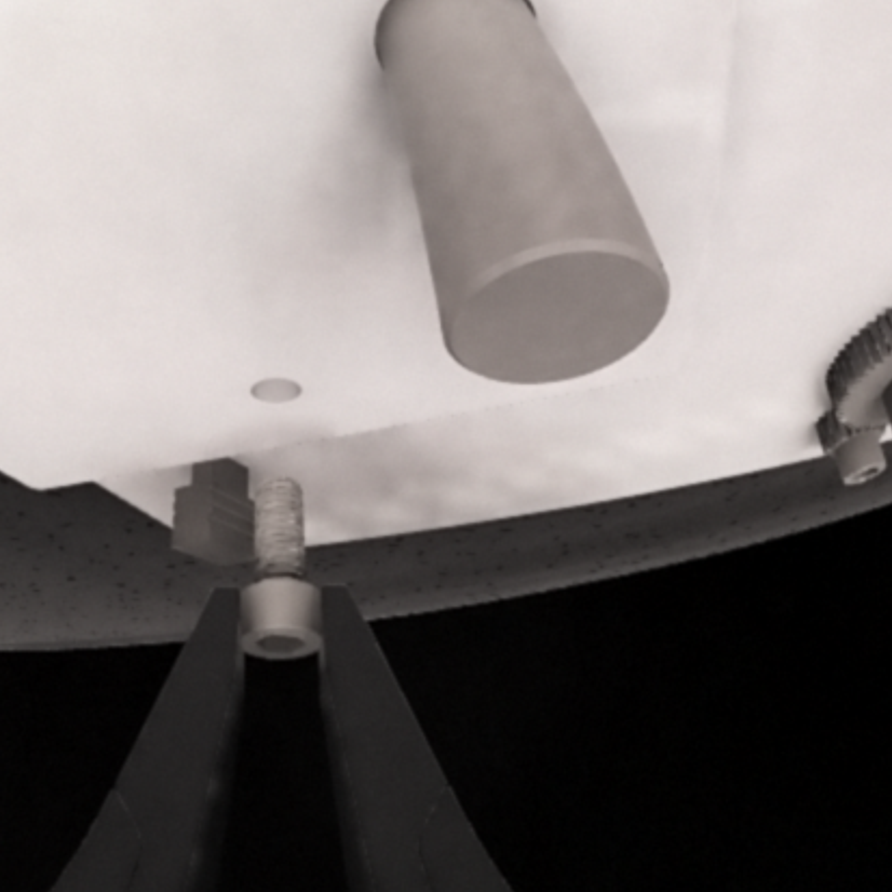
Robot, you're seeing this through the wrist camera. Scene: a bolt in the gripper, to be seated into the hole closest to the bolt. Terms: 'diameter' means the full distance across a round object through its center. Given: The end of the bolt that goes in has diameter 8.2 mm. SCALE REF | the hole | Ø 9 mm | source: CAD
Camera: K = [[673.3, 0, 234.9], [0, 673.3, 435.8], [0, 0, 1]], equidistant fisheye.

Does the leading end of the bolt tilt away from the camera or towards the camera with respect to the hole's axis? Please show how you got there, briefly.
If it were straight, the bolt would be seen about 68° from end-on
It's seen about 55° from end-on
Its tail end leans 68 - 55 = 13° towards the camera, so its leading end points away from the camera
=> Away
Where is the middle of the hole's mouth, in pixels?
[276, 391]
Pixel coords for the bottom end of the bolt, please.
[278, 489]
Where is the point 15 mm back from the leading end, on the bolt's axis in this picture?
[279, 567]
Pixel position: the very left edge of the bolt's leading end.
[254, 490]
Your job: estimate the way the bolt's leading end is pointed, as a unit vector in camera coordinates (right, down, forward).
[0.02, -0.77, 0.64]
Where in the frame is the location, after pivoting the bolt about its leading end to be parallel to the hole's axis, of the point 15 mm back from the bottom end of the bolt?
[279, 575]
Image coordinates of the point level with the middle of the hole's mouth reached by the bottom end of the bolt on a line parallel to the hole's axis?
[277, 398]
